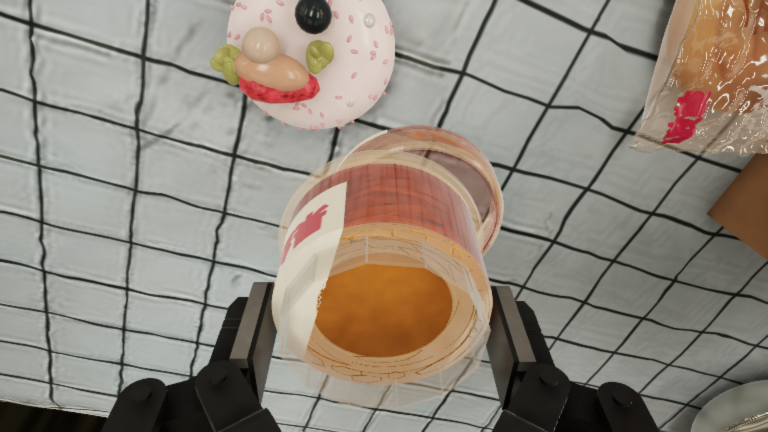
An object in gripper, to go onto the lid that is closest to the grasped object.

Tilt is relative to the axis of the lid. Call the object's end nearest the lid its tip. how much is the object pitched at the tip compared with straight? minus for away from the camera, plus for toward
-3°

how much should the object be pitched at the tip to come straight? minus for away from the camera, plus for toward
+3°

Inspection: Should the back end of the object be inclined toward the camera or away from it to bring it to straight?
The back end should be inclined 3° away from the camera.

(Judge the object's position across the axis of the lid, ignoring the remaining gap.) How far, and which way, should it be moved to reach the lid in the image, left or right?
15.4 mm right

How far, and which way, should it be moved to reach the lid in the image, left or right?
15.4 mm right

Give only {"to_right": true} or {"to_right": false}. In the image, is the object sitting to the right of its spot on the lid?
{"to_right": false}

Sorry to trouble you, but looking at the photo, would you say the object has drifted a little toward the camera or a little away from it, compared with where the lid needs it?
away

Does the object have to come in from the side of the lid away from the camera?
Yes

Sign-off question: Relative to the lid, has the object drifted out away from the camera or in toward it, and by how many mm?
Out away from the camera, 3.6 mm
